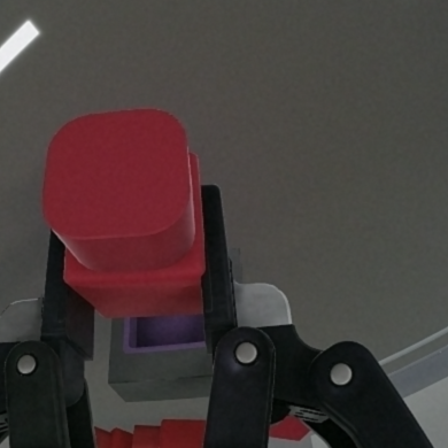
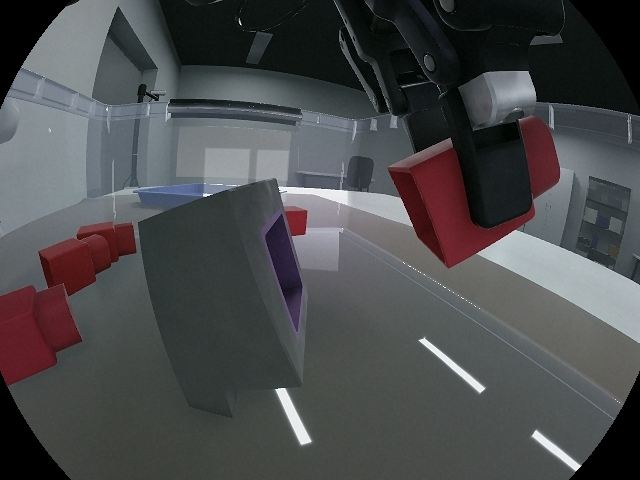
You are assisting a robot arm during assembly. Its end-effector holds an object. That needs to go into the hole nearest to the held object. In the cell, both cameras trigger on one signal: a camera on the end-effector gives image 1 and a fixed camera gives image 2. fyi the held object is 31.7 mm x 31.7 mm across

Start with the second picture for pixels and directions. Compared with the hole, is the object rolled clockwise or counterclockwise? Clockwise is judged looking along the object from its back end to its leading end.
clockwise

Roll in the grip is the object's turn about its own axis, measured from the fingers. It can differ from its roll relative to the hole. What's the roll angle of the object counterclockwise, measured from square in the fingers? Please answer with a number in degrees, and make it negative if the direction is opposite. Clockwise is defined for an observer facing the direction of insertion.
-2

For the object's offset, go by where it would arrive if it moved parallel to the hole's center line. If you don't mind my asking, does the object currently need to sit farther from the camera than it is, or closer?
farther

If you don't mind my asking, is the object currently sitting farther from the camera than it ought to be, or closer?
closer
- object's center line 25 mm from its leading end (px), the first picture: (140, 234)

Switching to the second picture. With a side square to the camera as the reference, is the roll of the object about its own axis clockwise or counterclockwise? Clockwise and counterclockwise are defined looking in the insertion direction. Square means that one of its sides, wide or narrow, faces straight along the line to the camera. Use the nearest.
counterclockwise
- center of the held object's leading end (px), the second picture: (415, 211)
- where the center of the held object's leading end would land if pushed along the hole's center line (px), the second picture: (278, 242)

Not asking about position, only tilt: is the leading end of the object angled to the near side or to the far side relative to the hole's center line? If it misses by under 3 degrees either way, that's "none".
far side

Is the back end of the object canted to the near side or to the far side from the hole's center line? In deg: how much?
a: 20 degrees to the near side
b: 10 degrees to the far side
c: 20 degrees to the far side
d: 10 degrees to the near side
d
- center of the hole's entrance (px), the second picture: (288, 267)
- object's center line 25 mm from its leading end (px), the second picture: (474, 181)
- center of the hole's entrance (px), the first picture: (169, 307)
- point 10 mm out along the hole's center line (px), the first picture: (164, 295)
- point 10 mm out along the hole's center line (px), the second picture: (316, 261)
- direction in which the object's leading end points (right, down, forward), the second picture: [-0.88, 0.44, 0.21]
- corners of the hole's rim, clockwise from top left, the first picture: (131, 277), (207, 268), (213, 340), (128, 348)
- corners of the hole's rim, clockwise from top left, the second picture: (282, 212), (302, 285), (297, 334), (264, 236)

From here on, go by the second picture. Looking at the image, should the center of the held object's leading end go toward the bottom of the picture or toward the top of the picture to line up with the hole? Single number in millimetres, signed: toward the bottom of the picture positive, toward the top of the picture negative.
+8.8

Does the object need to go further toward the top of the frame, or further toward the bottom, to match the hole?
Further toward the bottom
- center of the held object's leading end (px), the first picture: (153, 265)
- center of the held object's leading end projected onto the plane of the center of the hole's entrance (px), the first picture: (178, 329)

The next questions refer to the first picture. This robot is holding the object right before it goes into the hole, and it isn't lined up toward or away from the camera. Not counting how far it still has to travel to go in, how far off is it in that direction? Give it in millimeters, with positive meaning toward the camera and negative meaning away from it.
+11.0 mm

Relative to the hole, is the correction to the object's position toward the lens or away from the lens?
Away from the lens
